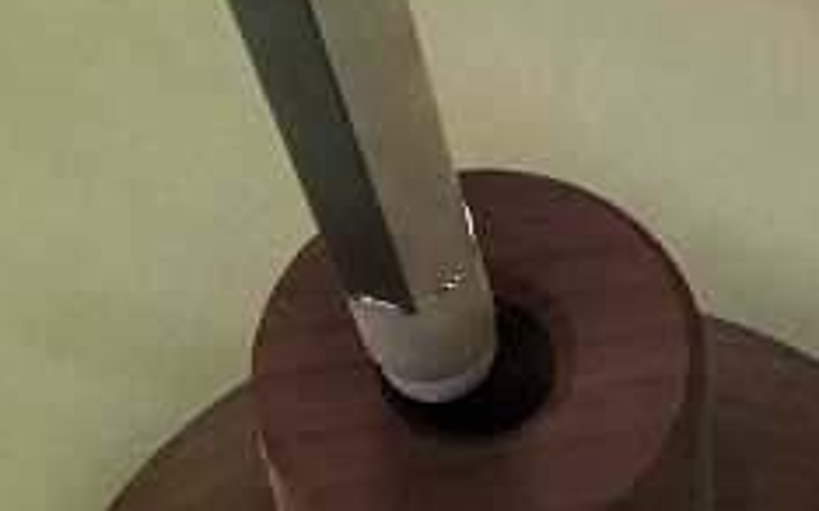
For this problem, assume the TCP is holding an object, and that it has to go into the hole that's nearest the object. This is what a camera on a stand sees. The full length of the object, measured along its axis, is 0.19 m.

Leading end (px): [438, 350]
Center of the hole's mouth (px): [475, 356]
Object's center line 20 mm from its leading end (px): [402, 243]
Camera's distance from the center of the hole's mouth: 21.5 cm
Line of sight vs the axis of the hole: 29°
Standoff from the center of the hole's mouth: 1.6 mm
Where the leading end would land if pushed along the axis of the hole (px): [440, 363]
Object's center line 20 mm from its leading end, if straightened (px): [407, 164]
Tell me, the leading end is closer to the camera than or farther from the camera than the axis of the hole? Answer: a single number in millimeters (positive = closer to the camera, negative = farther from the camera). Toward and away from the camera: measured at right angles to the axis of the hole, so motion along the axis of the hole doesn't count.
0.1
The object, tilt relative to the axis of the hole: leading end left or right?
Right
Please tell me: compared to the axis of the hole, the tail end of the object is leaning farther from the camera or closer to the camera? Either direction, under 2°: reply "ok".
Closer
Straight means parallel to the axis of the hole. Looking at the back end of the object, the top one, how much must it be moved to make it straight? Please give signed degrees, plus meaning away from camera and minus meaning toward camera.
+13°
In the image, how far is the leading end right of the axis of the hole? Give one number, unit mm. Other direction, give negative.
-2.0
